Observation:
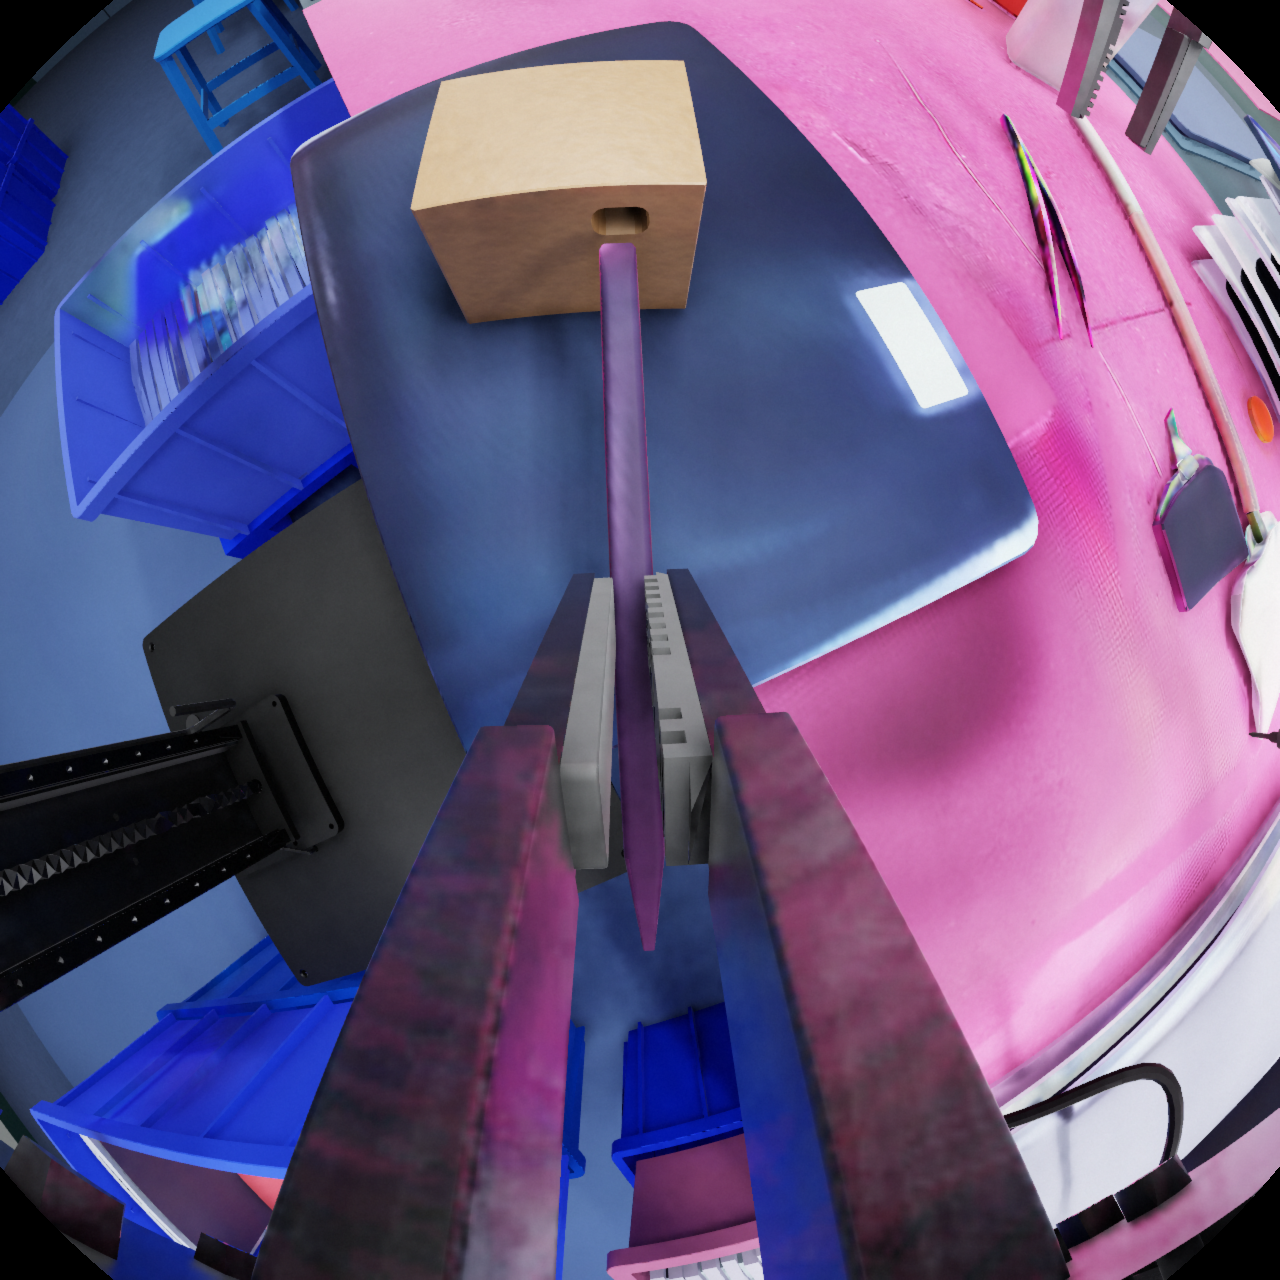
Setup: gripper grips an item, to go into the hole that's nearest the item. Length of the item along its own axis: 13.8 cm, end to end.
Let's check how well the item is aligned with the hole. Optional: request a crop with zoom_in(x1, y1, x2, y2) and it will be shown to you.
zoom_in(490, 150, 730, 390)
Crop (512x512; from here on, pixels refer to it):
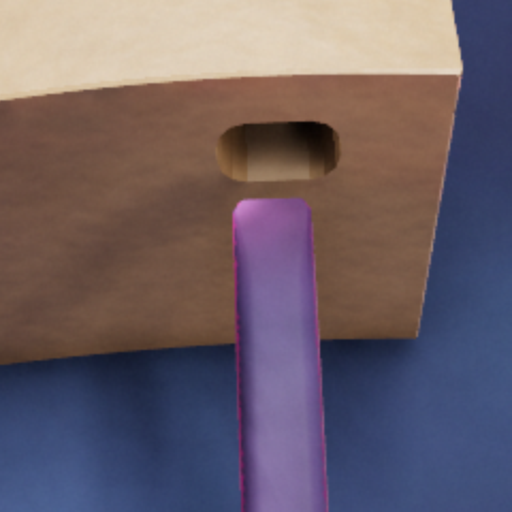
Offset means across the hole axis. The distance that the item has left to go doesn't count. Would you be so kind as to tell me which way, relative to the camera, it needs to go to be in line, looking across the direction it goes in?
Away from the camera
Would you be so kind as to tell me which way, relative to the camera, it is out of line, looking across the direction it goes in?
Toward the camera
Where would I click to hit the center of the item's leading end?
[271, 201]
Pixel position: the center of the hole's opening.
[278, 152]
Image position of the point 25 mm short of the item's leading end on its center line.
[280, 420]
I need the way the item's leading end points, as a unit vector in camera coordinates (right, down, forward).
[-0.05, -1.00, -0.02]
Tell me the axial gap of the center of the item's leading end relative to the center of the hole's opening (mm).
8.3 mm
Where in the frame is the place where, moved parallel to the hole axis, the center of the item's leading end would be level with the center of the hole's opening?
[268, 141]
